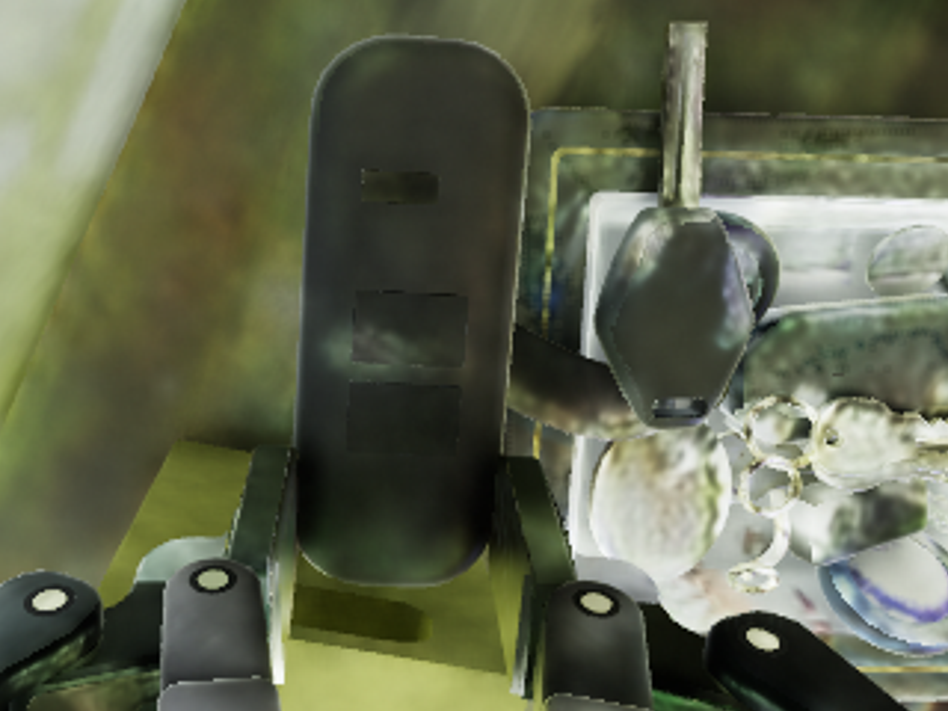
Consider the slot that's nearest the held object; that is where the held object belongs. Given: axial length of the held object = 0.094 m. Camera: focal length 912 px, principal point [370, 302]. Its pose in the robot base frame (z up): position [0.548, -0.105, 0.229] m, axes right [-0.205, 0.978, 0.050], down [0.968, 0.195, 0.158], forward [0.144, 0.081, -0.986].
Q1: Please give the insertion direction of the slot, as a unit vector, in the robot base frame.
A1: [1.00, 0.00, 0.00]
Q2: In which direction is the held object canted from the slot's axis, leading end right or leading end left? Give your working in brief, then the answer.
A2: Leading end at [388, 581]
50 mm back along its center line: [406, 304]
If it were straight, that would be at [449, 309]
The difference has a component of 42.6 px left
At about 5.91 px/mm, that's 42.6 / 5.91 = 7.2 mm
Its tail end leans asin(7.2 / 50) = 8° that way, so its leading end points right
Answer: Right
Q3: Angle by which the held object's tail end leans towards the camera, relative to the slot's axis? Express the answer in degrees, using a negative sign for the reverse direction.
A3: 1
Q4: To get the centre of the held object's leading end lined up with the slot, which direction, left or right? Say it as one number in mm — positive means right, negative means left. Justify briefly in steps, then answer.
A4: Leading end at [388, 581], slot at [329, 609]
Gap along the axis ≈ 7.3 mm
Pushed straight in, it lands at [379, 619]
Its miss has a component of 50.8 px right
Scale that way ≈ 5.6 px/mm
Offset = 50.8 / 5.6 = 9.1 mm
Answer: -9.1
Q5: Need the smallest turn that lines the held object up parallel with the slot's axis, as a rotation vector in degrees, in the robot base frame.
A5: [0, 0, -8]
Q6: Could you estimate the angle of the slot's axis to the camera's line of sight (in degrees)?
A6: 63°
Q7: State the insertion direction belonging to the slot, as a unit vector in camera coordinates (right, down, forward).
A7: [-0.20, 0.97, 0.14]
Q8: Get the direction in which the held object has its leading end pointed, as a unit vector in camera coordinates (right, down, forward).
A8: [-0.06, 0.99, 0.15]
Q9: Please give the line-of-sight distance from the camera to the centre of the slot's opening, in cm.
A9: 17.2 cm
